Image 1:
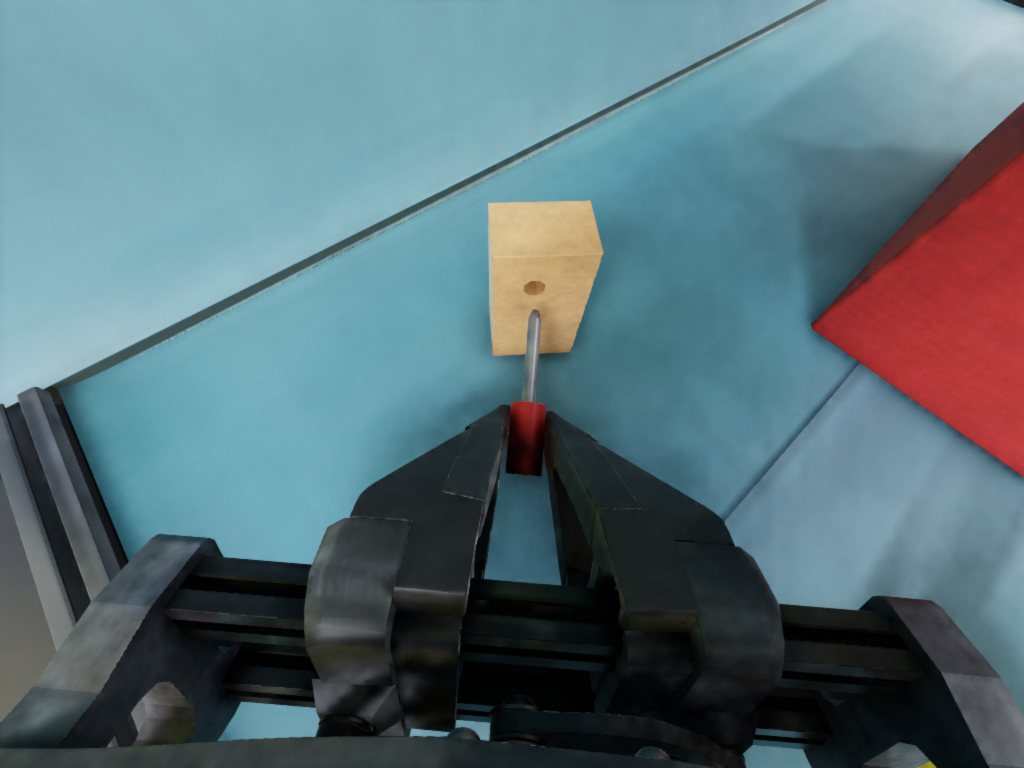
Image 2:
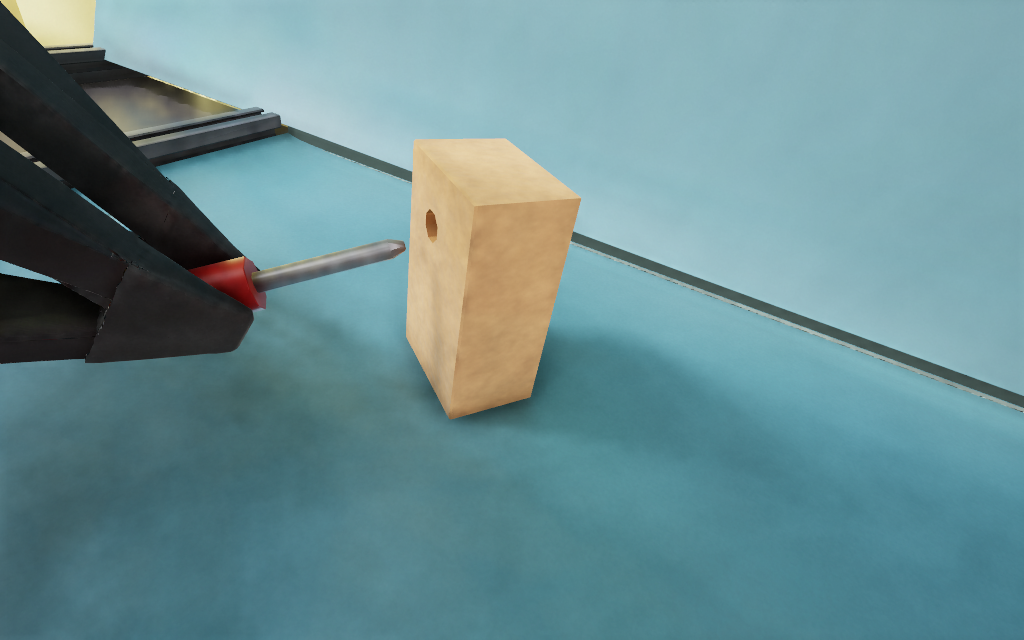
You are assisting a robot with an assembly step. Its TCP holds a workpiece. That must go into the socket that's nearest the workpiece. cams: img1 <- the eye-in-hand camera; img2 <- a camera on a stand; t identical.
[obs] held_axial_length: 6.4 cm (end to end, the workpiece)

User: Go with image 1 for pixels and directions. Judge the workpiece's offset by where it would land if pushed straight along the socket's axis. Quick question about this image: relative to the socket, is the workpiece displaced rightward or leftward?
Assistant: It's displaced leftward.
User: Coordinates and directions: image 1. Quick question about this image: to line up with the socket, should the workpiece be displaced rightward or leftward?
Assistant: It should be displaced rightward.
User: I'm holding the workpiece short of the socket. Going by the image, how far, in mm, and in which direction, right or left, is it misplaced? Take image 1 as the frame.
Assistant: 0.7 mm, left
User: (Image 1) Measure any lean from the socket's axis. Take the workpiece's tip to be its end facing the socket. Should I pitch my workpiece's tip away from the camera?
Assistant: Yes.
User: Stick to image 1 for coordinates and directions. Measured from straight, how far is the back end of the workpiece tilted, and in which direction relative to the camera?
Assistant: 13°, away from the camera
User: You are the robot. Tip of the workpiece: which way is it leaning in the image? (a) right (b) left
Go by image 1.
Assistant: a
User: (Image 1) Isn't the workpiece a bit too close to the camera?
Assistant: No
